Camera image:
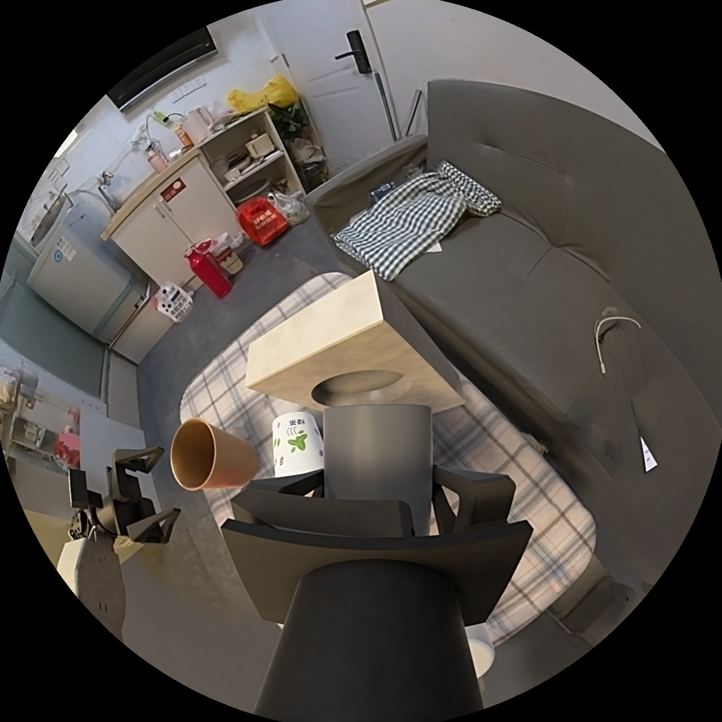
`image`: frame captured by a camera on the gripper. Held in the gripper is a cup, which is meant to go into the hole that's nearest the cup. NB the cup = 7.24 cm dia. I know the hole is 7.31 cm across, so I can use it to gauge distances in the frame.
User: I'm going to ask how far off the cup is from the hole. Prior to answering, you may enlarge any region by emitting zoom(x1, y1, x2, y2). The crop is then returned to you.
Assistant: zoom(270, 300, 510, 540)
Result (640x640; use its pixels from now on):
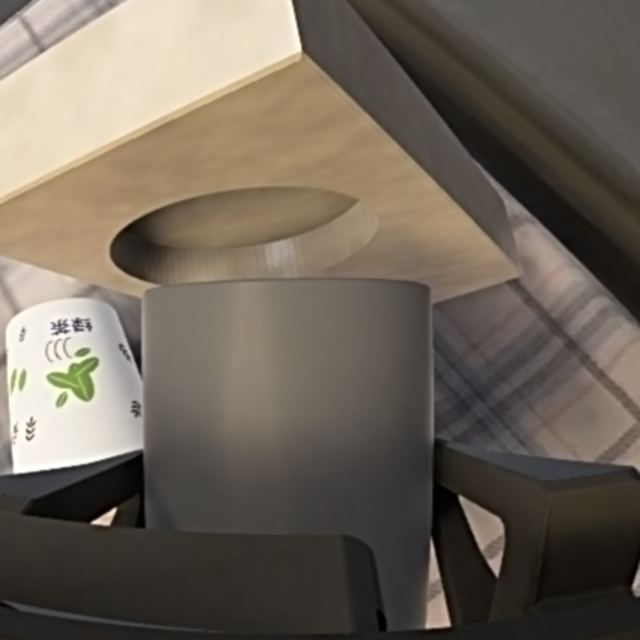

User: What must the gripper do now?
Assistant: Tilt the cup's rear end 7 degrees to the right and 11 degrees toward the viewer, pivoting on its leading end. Shift the cup 9.1 mm to the left and 7.1 mm away from the viewer. Then guide it straight in.

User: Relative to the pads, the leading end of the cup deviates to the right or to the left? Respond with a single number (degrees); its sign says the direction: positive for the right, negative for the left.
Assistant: -1
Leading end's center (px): (286, 294)
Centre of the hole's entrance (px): (244, 246)
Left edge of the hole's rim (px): (113, 263)
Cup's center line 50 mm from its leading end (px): (288, 490)
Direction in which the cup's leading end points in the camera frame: [-0.01, -0.96, 0.29]
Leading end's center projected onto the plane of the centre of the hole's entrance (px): (277, 232)
